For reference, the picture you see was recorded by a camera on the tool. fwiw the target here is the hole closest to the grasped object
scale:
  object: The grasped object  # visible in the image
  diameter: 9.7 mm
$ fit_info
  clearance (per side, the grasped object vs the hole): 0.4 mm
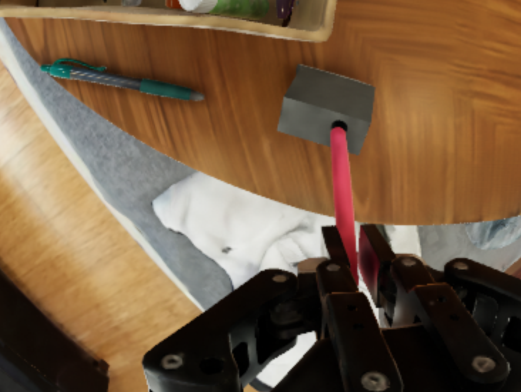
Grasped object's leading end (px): [337, 130]
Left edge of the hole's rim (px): [331, 125]
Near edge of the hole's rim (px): [341, 120]
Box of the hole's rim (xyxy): [330, 120, 347, 134]
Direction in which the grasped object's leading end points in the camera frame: [0.03, -0.78, 0.63]
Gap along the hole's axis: 9.1 mm
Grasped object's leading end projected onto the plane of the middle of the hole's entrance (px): [339, 123]

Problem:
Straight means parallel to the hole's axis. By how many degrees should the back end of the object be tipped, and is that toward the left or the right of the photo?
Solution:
13.9°, toward the left.

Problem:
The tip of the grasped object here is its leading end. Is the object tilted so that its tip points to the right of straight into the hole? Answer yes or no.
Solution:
no

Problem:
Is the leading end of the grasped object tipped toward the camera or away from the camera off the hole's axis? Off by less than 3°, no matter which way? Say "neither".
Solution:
Toward
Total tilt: 16.9°
